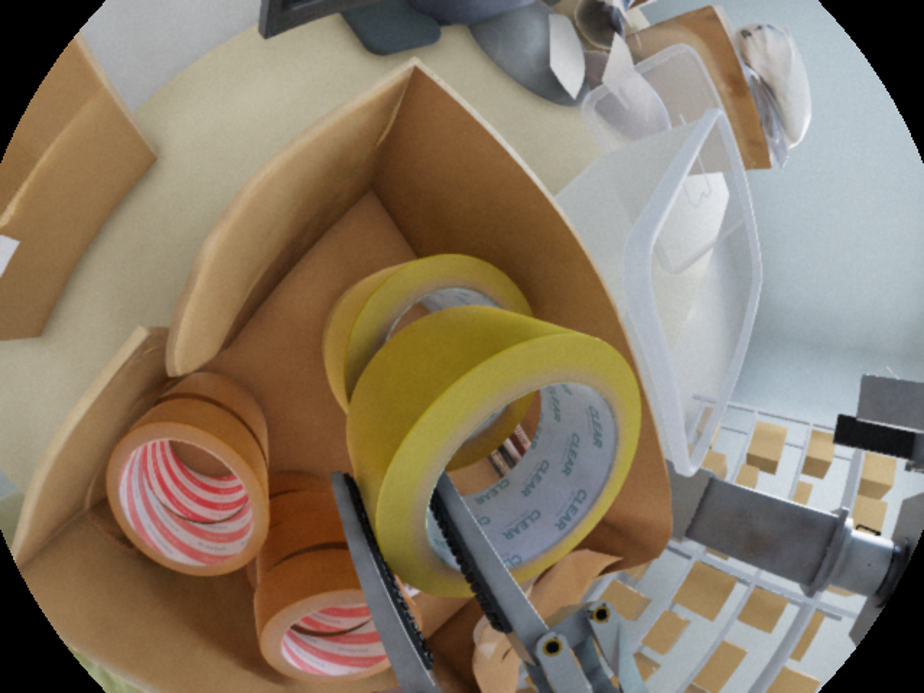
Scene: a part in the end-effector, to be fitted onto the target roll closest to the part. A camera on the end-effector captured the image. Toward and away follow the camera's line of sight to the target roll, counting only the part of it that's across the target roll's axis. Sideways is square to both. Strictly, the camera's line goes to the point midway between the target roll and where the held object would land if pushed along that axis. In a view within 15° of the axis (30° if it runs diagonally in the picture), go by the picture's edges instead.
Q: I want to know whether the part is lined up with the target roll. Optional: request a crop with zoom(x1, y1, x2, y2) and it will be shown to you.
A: zoom(120, 173, 640, 693)
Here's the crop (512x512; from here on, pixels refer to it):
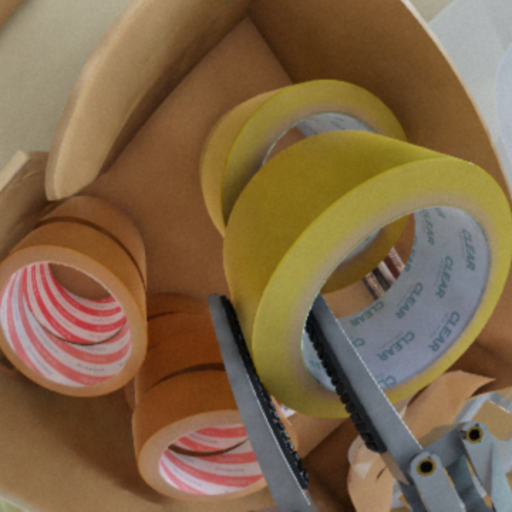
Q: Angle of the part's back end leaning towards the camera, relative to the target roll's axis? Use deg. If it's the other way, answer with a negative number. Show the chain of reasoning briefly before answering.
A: Leading end at (340, 246)
50 mm back along its center line: (395, 299)
If it were straight, that would be at (407, 283)
The difference has a component of 2.5 px closer to the camera
At about 1.65 px/mm, that's 2.5 / 1.65 = 1.5 mm
Its back end leans asin(1.5 / 50) = 2° that way, so its leading end points farther from the camera
Answer: 2
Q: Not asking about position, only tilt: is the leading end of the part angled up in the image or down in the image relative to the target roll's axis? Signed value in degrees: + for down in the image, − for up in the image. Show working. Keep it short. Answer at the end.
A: Leading end at (340, 246)
50 mm back along its center line: (395, 299)
If it were straight, that would be at (407, 283)
The difference has a component of 19.8 px down in the image
At about 2.53 px/mm, that's 19.8 / 2.53 = 7.8 mm
Its back end leans asin(7.8 / 50) = 9° that way, so its leading end points up in the image
Answer: -9
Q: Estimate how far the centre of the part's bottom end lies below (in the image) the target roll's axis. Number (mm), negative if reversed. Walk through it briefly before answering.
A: Leading end at (340, 246), target roll at (332, 192)
Gap along the axis ≈ 15.2 mm
Pushed straight on, it lands at (325, 237)
Its miss has a component of 43.7 px down in the image
Scale that way ≈ 1.86 px/mm
Offset = 43.7 / 1.86 = 23.5 mm
Answer: 23.5
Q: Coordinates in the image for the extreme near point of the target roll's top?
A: (233, 141)
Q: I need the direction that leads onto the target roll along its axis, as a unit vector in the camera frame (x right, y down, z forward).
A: [-0.52, -0.12, 0.85]
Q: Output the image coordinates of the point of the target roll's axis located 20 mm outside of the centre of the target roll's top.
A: (353, 200)
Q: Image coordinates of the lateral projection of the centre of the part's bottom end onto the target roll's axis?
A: (348, 198)
